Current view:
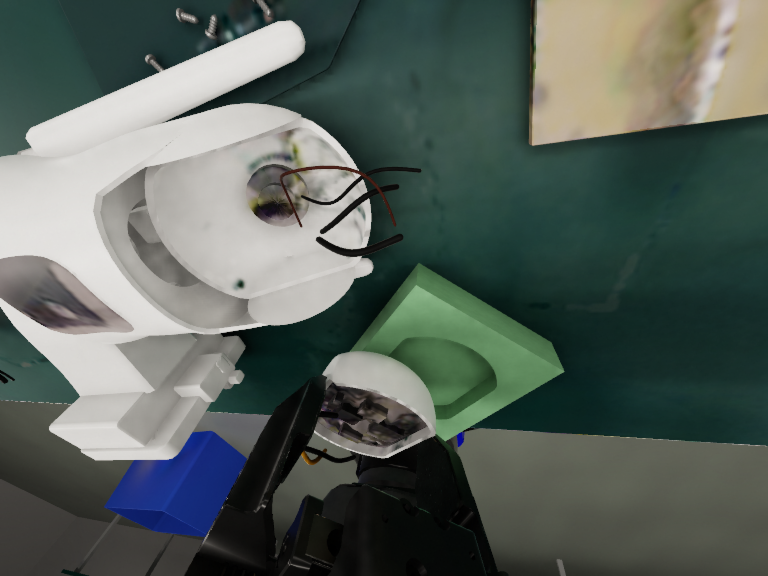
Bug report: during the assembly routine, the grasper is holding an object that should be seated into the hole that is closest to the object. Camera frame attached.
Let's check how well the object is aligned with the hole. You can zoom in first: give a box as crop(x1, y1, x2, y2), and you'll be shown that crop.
crop(210, 156, 630, 576)
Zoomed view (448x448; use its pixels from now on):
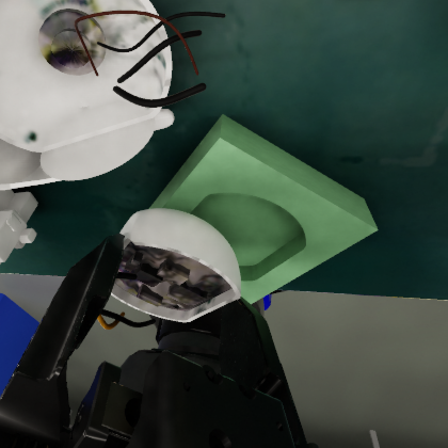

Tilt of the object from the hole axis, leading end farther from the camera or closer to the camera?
Closer

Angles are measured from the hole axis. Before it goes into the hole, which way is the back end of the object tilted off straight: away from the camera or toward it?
The back end is tilted 4.4° away from the camera.

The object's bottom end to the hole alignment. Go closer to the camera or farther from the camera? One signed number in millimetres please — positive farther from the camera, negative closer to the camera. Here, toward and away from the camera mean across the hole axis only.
0.6

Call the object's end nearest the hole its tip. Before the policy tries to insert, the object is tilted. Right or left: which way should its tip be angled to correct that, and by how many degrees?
Left, 2.9 degrees
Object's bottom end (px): (175,240)
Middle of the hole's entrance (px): (233,242)
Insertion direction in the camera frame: [0.16, -0.56, 0.81]
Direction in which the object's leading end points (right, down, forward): [0.21, -0.62, 0.76]
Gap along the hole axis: 5.9 mm
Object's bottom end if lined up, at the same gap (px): (233,250)
